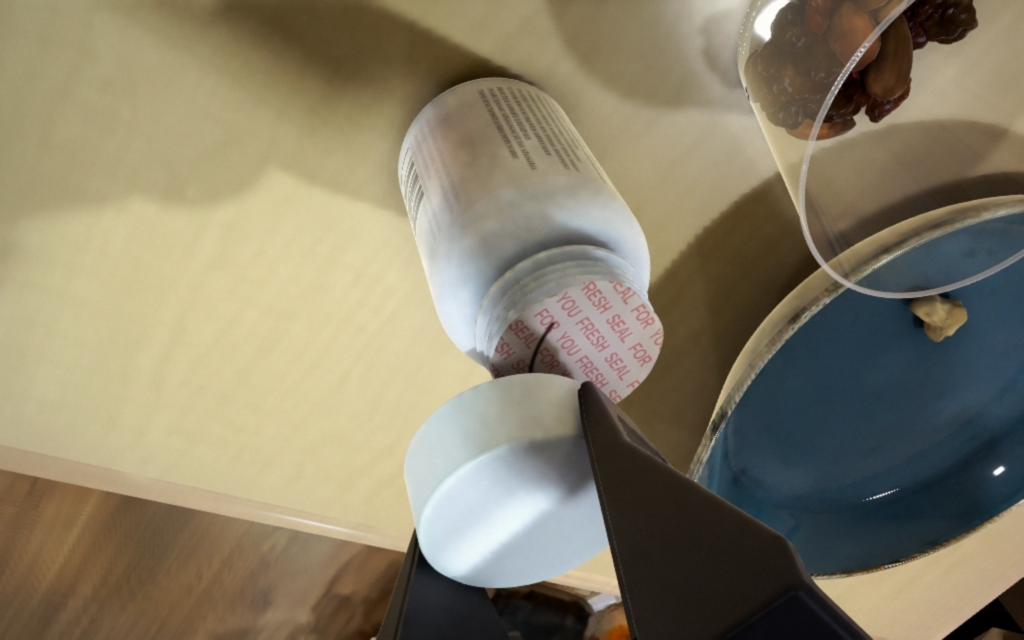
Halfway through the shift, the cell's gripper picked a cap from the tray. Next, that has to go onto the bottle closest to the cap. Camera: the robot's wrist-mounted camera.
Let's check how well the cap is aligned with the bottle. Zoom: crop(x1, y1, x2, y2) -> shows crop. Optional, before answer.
crop(190, 60, 770, 640)
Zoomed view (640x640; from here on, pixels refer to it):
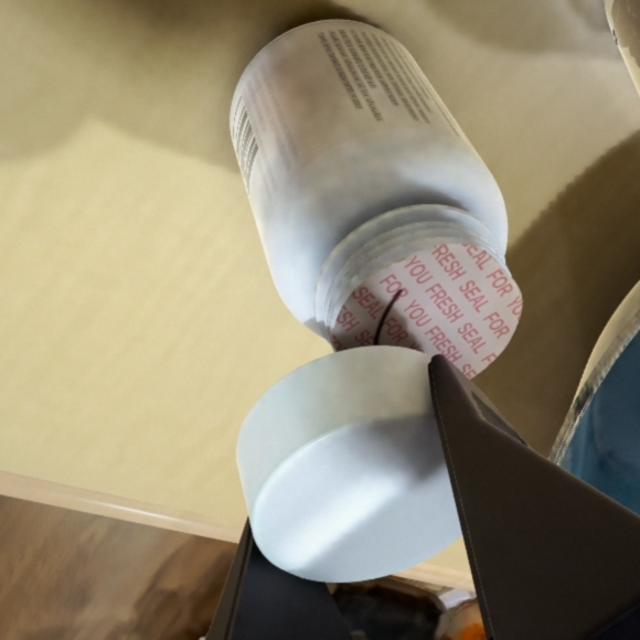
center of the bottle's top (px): (431, 328)
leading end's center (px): (353, 434)
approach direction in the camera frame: [-0.24, -0.61, 0.76]
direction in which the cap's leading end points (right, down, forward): [-0.25, -0.61, 0.76]
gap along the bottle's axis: 0.81 cm
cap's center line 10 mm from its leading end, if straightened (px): (367, 475)
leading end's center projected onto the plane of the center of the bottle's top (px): (343, 404)
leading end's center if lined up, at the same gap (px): (445, 357)
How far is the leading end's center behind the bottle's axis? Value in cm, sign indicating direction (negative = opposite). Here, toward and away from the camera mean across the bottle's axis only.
1.02
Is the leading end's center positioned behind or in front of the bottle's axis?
behind
